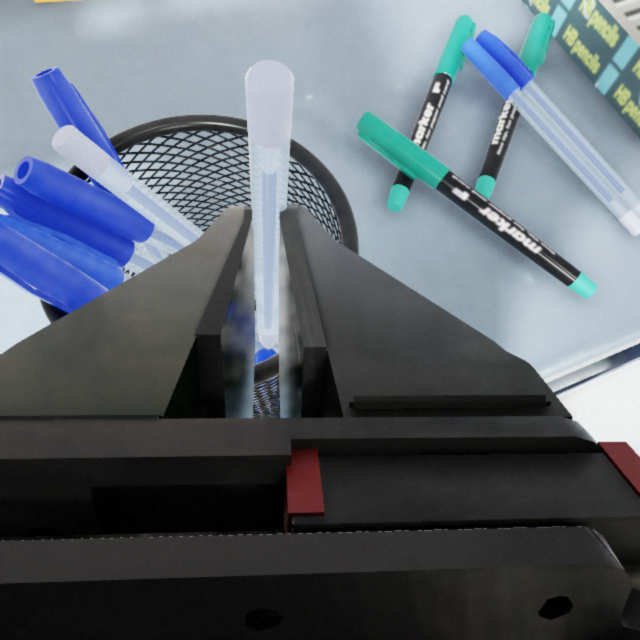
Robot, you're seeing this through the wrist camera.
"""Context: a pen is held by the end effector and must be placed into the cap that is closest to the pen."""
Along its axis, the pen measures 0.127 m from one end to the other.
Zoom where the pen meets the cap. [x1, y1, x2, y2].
[210, 300, 310, 400]
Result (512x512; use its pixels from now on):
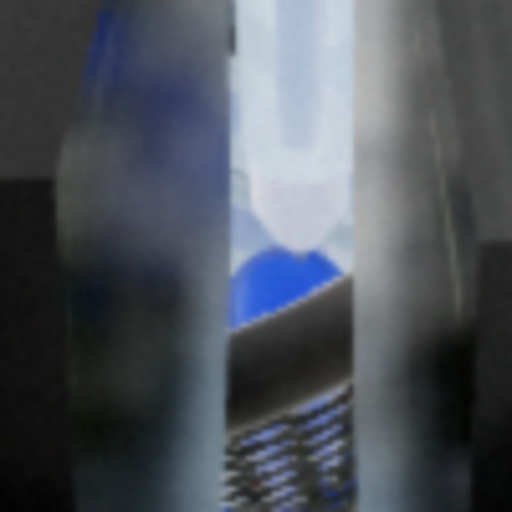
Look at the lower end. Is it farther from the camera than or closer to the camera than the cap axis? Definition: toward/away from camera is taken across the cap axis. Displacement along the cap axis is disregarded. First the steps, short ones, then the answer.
Lower end at (299, 259), cap at (288, 306)
Gap along the axis ≈ 1.9 mm
Pushed straight in, it lands at (299, 268)
Its miss has a component of 37.8 px farther from the camera
Scale that way ≈ 13.23 px/mm
Offset = 37.8 / 13.23 = 2.9 mm
Answer: Farther
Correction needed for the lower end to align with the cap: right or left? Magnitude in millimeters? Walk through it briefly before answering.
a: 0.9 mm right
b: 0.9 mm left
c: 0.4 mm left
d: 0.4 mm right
Lower end at (299, 259), cap at (288, 306)
Gap along the axis ≈ 1.9 mm
Pushed straight in, it lands at (299, 268)
Its miss has a component of 12.4 px right
Scale that way ≈ 14.02 px/mm
Offset = 12.4 / 14.02 = 0.9 mm
Answer: b
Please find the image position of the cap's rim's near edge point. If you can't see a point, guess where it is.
(288, 357)
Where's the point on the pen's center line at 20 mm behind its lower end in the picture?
(300, 157)
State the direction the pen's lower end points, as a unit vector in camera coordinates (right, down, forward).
[-0.09, 0.38, 0.92]
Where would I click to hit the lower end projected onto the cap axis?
(287, 297)
